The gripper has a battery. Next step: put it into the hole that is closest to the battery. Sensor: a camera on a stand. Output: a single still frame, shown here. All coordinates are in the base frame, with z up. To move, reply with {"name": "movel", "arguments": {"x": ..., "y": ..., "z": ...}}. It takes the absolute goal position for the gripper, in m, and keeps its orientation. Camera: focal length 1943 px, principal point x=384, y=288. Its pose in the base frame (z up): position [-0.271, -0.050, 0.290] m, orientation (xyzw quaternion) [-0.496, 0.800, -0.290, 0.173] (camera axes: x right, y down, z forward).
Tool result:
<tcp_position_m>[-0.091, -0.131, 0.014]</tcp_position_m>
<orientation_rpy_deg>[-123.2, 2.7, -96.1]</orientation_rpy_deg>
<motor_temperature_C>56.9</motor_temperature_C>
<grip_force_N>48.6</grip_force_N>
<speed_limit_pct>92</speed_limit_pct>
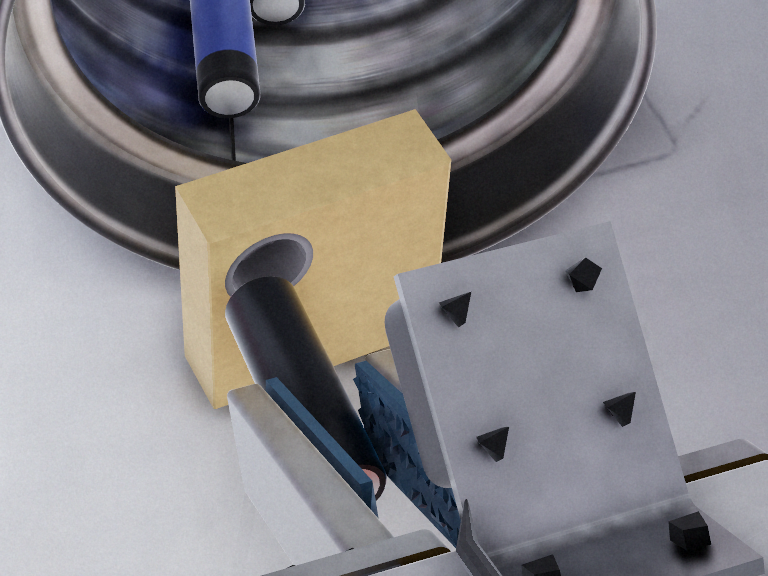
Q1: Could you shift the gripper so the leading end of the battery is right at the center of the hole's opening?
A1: {"name": "movel", "arguments": {"x": -0.082, "y": -0.137, "z": 0.010}}
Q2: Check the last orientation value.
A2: [-123.2, 2.7, -96.1]
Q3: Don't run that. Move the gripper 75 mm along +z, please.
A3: {"name": "movel", "arguments": {"x": -0.091, "y": -0.131, "z": 0.089}}
